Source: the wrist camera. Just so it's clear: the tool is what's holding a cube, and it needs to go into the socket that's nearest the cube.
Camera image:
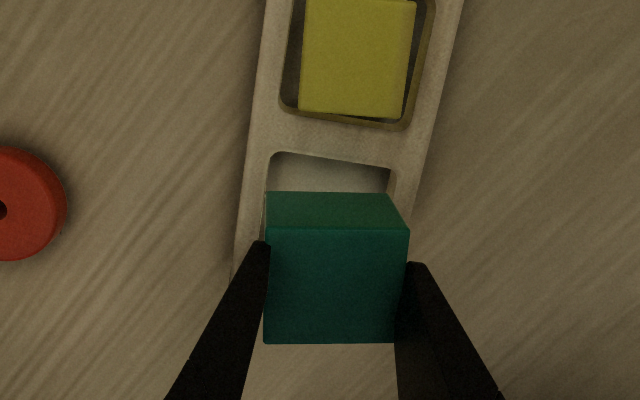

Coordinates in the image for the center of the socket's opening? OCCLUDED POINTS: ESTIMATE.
(324, 219)
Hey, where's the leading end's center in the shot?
(324, 244)
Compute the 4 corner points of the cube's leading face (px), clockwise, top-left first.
(265, 189), (389, 191), (377, 293), (263, 293)
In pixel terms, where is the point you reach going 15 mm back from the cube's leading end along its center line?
(330, 269)
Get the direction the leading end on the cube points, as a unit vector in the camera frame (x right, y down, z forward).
[-0.09, -0.36, 0.93]
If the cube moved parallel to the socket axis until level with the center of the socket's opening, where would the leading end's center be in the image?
(322, 219)
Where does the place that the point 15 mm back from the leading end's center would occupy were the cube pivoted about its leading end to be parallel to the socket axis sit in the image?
(326, 268)
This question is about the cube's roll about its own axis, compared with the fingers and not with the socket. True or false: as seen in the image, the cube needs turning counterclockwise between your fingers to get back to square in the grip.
False
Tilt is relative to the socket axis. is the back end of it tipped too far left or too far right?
right
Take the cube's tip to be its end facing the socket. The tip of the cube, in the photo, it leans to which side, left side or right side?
left
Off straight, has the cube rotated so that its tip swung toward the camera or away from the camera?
Toward the camera
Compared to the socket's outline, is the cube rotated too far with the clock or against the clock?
against
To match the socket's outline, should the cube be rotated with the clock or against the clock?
with
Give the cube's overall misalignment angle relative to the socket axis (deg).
4 degrees
